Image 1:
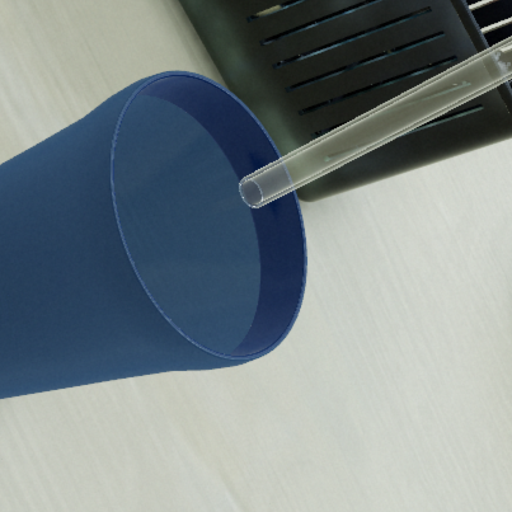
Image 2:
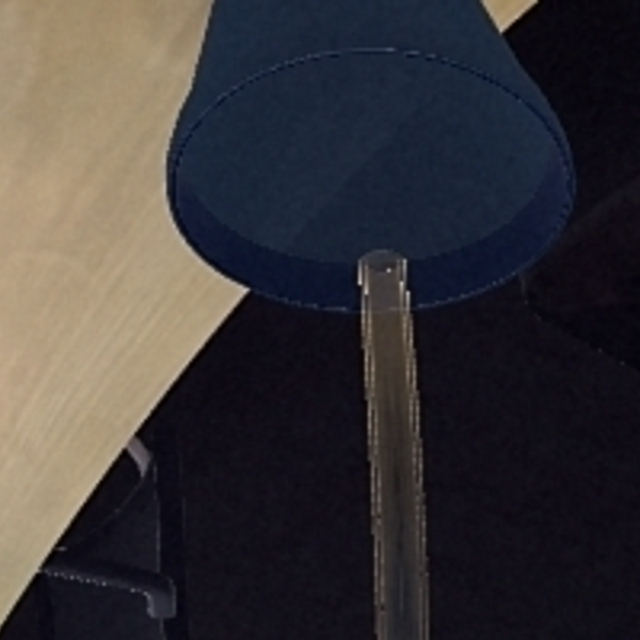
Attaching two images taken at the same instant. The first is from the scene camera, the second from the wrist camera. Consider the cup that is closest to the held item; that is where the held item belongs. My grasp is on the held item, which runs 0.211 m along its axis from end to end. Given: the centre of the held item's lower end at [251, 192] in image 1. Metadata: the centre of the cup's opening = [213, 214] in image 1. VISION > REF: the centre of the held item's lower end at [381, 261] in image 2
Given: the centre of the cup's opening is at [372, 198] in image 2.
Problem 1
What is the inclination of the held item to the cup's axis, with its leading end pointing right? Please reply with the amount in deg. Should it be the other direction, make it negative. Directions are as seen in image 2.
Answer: 1
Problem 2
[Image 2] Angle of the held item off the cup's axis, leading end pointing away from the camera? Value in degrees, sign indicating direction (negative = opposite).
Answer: -8
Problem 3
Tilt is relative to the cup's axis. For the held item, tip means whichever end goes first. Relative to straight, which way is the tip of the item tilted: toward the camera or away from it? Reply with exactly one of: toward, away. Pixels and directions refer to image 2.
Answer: toward
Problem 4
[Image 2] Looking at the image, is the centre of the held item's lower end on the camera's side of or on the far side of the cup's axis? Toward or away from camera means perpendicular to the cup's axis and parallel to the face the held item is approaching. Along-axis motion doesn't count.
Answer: Far side
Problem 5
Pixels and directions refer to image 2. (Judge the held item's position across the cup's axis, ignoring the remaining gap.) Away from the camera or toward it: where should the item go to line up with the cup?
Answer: Toward it
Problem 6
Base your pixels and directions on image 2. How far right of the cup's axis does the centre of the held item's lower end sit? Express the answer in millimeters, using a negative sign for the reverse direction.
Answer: 0
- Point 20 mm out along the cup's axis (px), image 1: [267, 195]
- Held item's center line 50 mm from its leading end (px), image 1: [378, 126]
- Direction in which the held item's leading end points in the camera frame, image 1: [-0.68, 0.29, 0.68]
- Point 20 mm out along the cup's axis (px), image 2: [380, 259]
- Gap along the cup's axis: 17 mm
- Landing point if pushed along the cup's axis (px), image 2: [375, 209]
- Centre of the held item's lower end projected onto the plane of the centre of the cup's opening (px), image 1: [204, 209]
